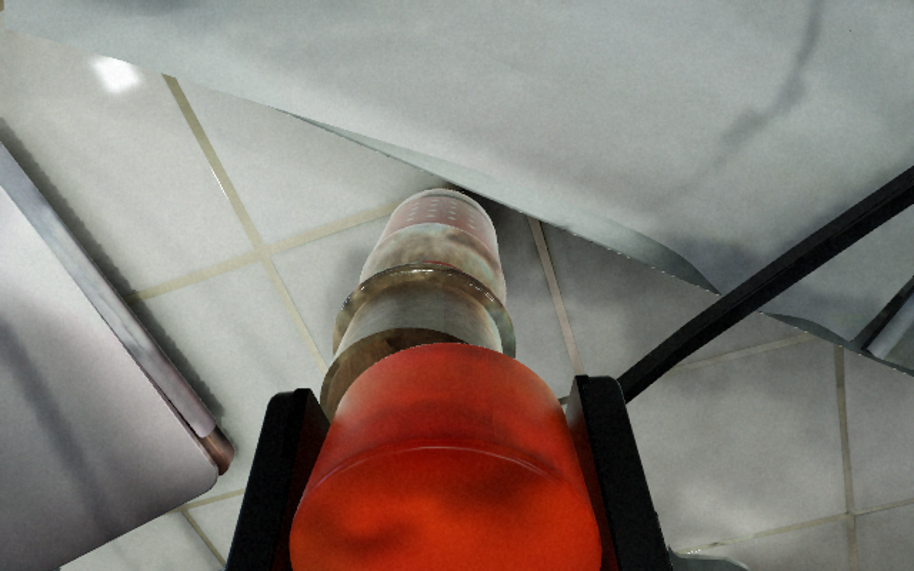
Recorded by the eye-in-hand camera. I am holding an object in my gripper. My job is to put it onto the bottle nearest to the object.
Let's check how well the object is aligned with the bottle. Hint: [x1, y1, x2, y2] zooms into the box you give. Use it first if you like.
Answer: [200, 151, 620, 571]
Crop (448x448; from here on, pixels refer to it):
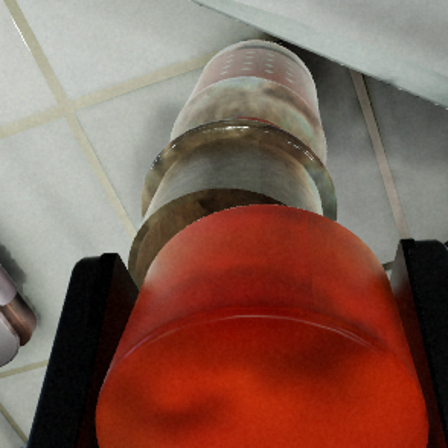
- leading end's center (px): (267, 313)
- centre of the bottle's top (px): (228, 277)
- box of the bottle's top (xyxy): [127, 187, 331, 355]
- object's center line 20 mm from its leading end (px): (262, 414)
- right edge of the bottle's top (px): (330, 287)
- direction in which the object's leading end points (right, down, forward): [0.02, -0.38, 0.92]
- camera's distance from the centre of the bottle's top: 10.1 cm
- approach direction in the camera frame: [0.02, -0.39, 0.92]
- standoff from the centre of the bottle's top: 9.1 mm
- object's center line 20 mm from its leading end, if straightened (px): (262, 414)
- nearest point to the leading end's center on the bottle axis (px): (223, 311)
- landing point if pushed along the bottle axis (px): (268, 279)
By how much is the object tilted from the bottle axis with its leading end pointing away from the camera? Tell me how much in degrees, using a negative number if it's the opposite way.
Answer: 0
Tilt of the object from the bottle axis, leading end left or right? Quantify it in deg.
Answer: 0°
